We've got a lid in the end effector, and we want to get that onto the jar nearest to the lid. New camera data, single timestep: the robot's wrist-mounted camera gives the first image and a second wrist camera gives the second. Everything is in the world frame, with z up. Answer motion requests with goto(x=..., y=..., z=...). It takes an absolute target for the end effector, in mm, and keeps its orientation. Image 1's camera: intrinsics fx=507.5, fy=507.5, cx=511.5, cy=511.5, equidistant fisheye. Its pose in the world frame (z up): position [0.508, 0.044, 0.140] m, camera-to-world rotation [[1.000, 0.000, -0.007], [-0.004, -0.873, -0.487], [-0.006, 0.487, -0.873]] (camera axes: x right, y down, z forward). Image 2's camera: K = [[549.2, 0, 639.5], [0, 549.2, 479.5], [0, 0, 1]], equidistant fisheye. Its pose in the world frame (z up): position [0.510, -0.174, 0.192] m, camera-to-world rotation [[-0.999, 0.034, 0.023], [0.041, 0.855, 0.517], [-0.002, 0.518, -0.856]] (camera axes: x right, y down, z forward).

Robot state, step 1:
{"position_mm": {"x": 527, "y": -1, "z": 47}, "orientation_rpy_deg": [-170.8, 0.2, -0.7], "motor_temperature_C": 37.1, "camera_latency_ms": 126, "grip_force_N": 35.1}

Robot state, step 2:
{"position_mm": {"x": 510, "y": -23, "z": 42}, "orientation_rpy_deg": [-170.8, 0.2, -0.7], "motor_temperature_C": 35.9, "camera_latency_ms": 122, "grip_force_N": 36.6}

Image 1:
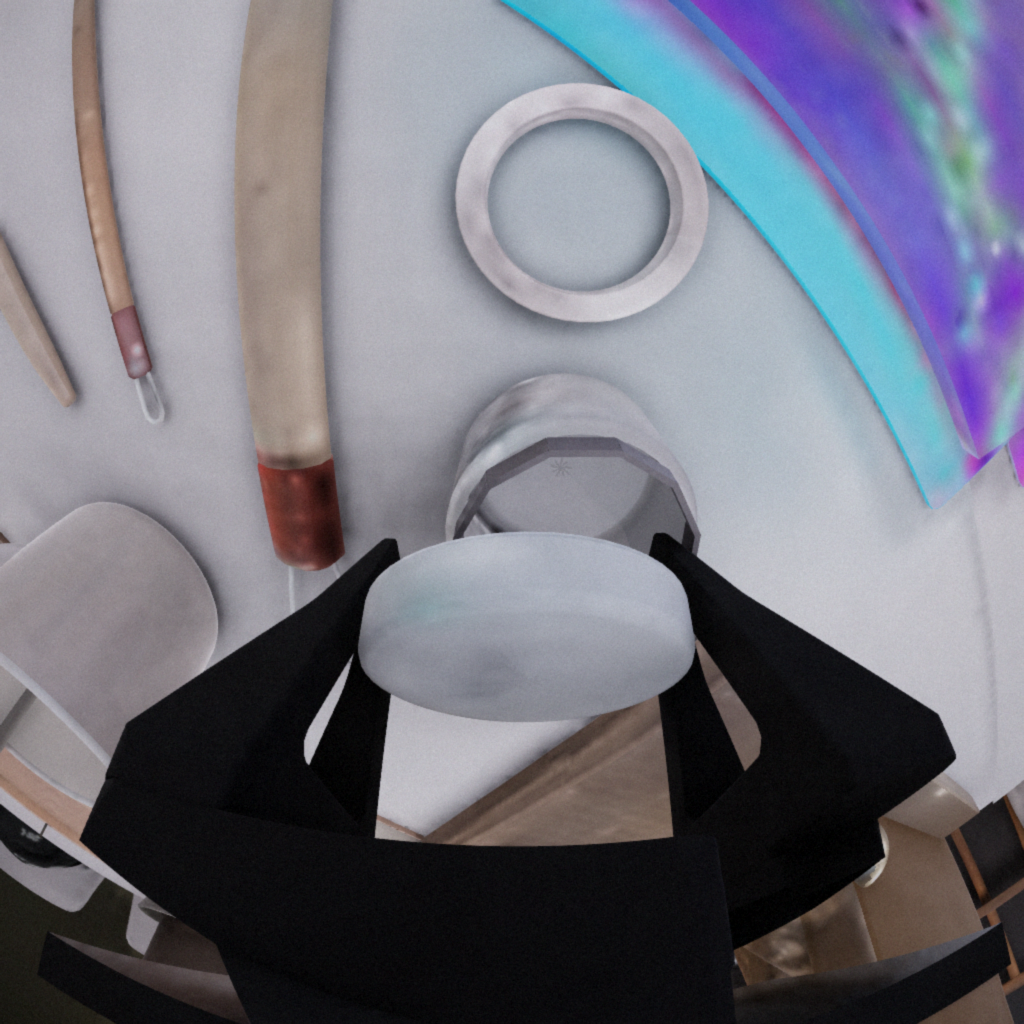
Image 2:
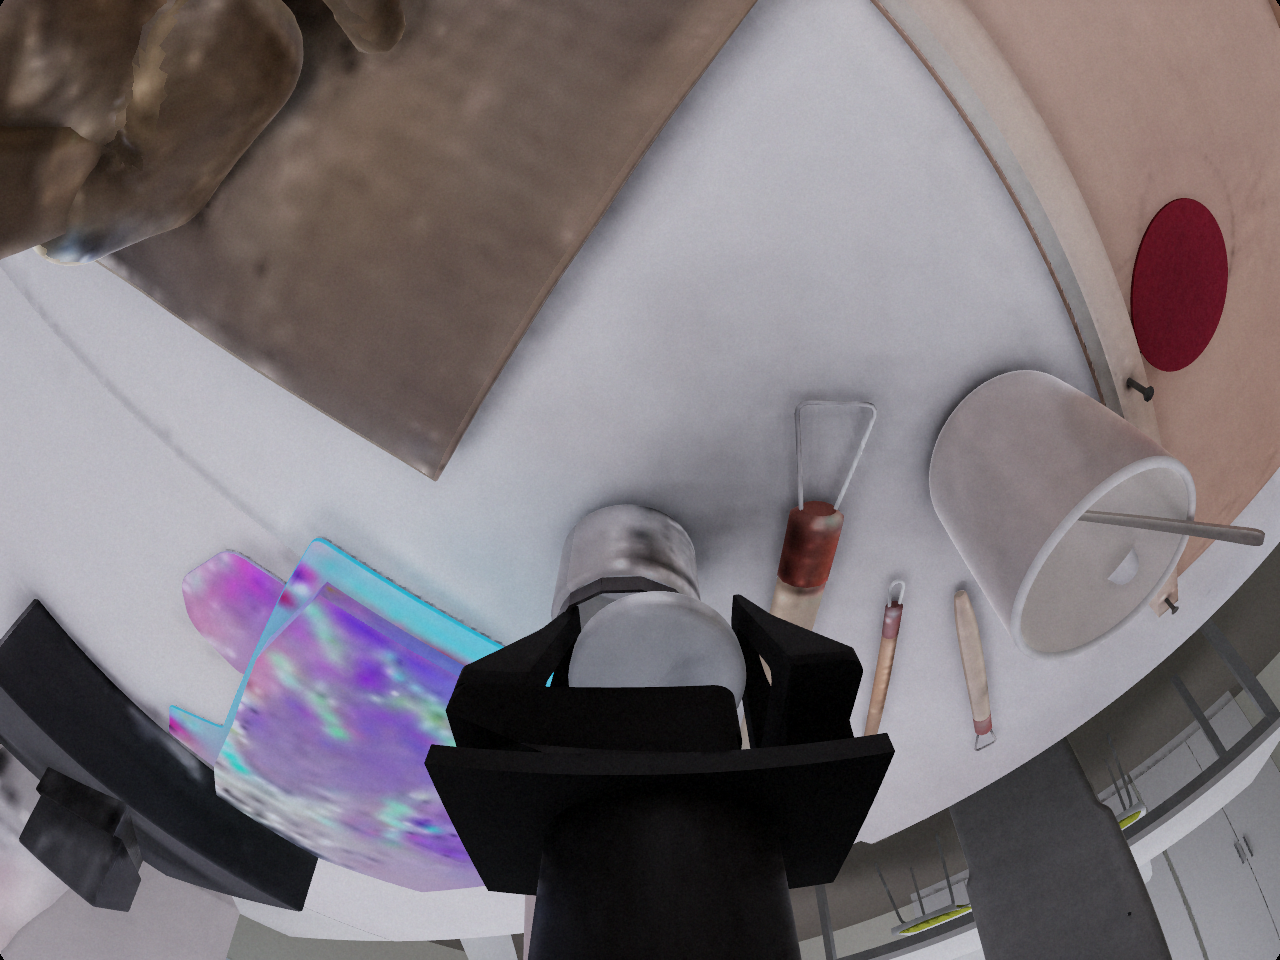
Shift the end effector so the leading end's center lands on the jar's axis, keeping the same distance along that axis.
goto(x=521, y=-20, z=42)
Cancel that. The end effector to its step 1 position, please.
goto(x=527, y=-1, z=47)
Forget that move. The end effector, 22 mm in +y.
goto(x=510, y=-1, z=42)
